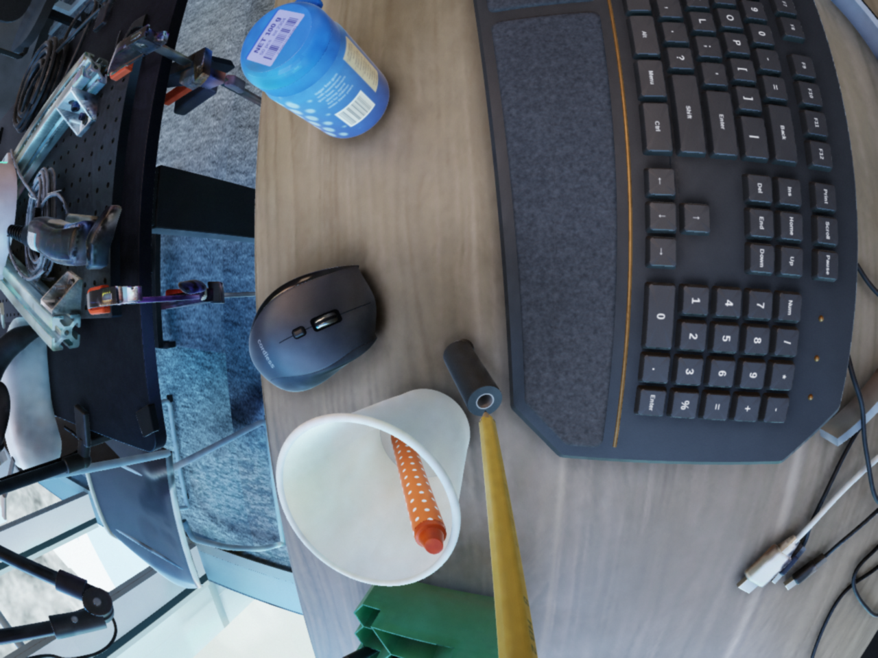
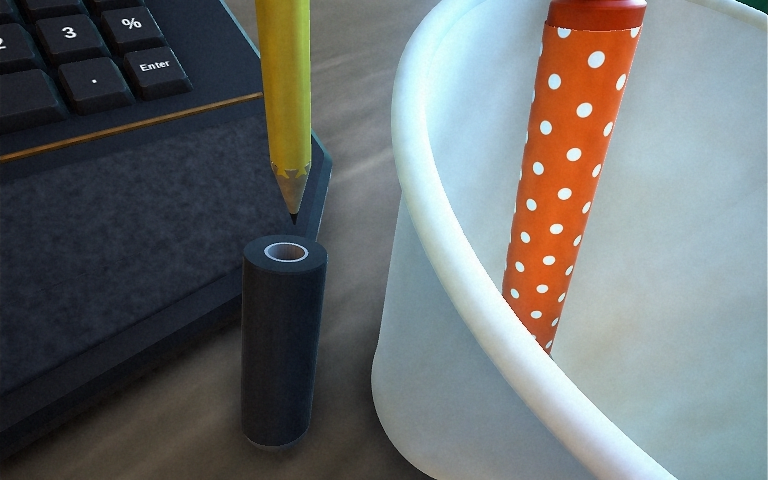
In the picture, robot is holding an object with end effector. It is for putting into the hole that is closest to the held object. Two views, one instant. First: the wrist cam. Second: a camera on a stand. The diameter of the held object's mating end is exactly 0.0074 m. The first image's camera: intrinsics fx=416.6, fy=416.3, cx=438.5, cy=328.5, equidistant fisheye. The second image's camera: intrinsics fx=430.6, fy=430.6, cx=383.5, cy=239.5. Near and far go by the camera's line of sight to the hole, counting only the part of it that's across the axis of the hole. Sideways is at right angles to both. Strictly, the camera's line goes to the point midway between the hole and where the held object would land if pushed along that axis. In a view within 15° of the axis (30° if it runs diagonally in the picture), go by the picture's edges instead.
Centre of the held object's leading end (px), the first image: [485, 410]
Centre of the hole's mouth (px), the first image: [485, 401]
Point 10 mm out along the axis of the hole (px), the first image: [491, 412]
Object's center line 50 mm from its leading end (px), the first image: [492, 456]
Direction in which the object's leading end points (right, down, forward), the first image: [0.05, -0.16, 0.99]
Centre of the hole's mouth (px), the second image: [286, 251]
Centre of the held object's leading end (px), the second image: [294, 224]
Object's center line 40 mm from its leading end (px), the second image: [284, 33]
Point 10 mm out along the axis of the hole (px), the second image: [289, 210]
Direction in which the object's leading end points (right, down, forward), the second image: [-0.11, 0.68, 0.73]
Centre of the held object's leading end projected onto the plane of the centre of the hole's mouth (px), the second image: [292, 256]
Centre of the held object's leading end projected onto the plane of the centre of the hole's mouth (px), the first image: [480, 402]
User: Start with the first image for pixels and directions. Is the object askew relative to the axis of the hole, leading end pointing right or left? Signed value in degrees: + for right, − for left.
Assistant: 7
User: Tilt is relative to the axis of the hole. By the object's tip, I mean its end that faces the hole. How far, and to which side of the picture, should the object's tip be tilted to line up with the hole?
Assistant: 7° to the left
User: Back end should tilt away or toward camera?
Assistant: away
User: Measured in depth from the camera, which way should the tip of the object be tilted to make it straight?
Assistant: Toward the camera
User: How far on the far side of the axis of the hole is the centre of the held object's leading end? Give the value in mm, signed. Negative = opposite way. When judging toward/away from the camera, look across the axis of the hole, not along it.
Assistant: -1.2
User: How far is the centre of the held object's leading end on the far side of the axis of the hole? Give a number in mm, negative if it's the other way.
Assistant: -1.2
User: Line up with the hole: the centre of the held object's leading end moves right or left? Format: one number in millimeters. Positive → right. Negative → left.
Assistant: 2.2
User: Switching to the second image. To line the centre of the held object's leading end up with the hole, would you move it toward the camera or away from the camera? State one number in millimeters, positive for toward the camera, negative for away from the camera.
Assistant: -2.2
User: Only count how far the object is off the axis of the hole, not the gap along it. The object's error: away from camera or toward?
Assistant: Toward the camera.
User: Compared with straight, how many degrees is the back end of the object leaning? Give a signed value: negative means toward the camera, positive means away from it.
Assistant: -22°
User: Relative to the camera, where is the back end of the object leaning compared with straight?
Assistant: Toward the camera
